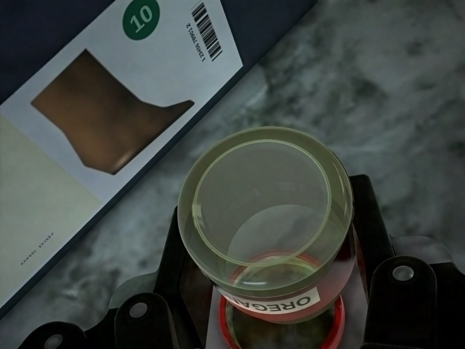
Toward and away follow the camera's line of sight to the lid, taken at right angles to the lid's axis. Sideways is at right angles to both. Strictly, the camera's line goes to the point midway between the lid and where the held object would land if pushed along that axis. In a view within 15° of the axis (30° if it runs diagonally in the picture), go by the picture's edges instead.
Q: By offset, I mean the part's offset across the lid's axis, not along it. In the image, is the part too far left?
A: No
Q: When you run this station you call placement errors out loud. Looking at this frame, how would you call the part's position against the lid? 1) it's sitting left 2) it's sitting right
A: 2
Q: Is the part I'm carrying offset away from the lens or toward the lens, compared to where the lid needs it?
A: It's offset away from the lens.
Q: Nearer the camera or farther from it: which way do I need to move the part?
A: Nearer the camera.
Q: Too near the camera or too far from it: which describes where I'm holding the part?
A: Too far from it.
